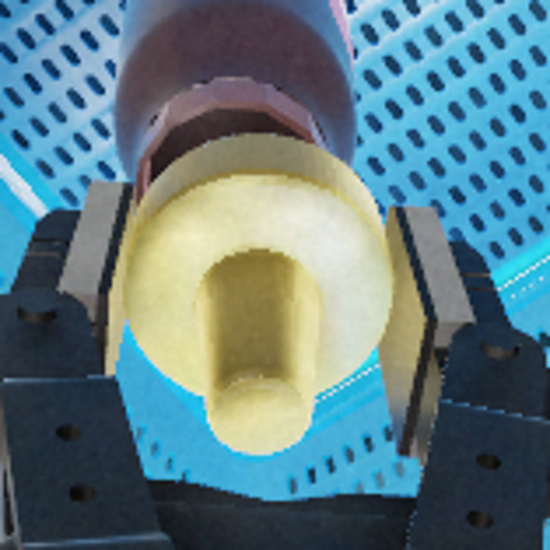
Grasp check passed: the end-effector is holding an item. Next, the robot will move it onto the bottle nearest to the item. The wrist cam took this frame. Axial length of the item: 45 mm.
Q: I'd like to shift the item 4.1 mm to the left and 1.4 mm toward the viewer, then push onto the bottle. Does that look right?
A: Yes. It's already straight, so go ahead.
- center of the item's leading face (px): (257, 251)
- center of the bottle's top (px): (233, 192)
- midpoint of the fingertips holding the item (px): (258, 265)
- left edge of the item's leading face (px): (130, 249)
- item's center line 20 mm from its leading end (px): (258, 316)
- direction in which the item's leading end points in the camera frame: [0.05, -0.36, 0.93]
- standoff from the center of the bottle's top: 19.0 mm
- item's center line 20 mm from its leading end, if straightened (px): (258, 315)
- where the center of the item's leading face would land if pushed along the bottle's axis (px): (256, 200)
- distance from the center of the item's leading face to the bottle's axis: 4.3 mm
